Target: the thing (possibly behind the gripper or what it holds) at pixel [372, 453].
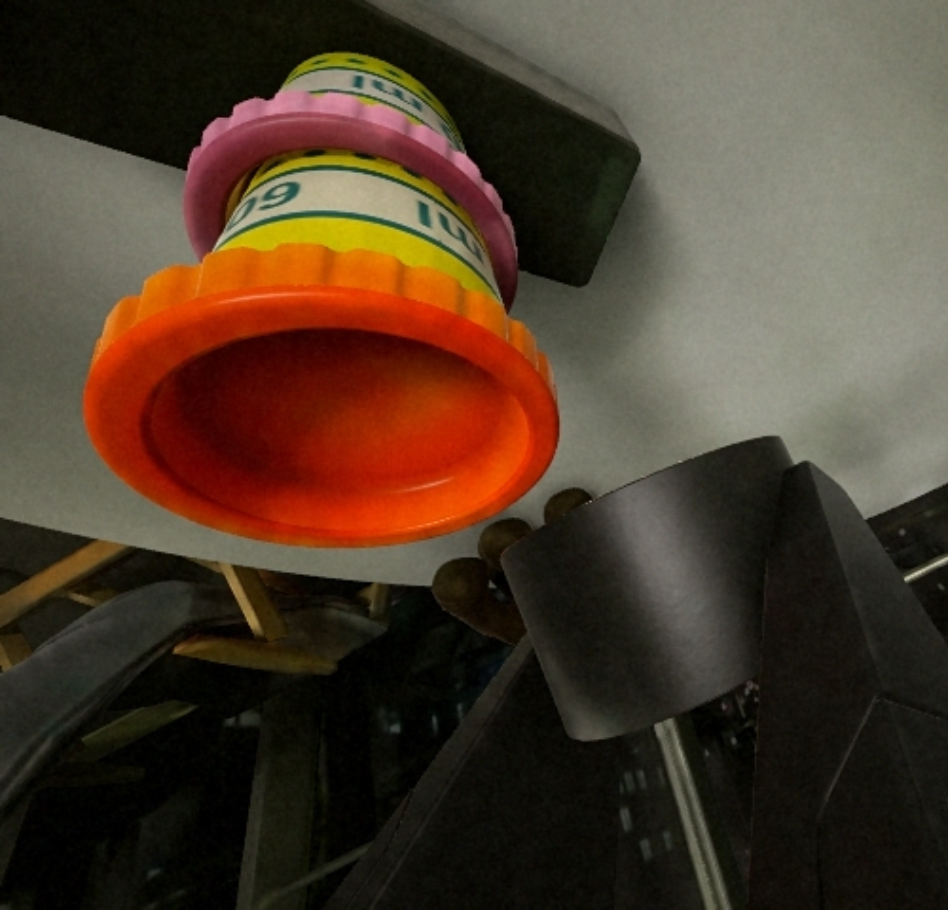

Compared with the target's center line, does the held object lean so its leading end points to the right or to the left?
Left
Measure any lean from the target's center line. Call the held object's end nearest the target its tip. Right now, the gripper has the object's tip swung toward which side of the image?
Left
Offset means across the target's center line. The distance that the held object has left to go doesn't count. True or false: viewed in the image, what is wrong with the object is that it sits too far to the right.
True
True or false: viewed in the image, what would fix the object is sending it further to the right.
False
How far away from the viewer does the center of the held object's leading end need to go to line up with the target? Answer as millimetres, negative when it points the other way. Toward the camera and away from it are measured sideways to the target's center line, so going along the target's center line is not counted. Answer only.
-5
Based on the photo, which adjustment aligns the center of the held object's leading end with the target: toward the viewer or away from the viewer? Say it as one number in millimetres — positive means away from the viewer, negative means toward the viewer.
-5
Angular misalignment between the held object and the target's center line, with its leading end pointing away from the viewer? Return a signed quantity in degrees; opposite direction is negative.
-23
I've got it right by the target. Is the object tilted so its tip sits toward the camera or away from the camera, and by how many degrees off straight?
Tip toward the camera, 23°
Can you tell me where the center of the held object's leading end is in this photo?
(648, 497)
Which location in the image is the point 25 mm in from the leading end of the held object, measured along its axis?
(712, 647)
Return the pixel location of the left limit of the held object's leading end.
(494, 559)
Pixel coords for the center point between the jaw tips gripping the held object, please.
(689, 531)
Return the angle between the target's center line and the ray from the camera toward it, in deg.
49°
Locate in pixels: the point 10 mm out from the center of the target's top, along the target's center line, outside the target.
(370, 513)
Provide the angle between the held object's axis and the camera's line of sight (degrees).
83°
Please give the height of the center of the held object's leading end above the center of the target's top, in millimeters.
12 mm
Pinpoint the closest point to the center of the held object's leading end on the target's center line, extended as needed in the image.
(369, 529)
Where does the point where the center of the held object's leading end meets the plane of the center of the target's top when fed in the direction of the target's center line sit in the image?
(628, 439)
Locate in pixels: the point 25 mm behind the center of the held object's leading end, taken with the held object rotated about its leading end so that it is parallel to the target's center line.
(700, 650)
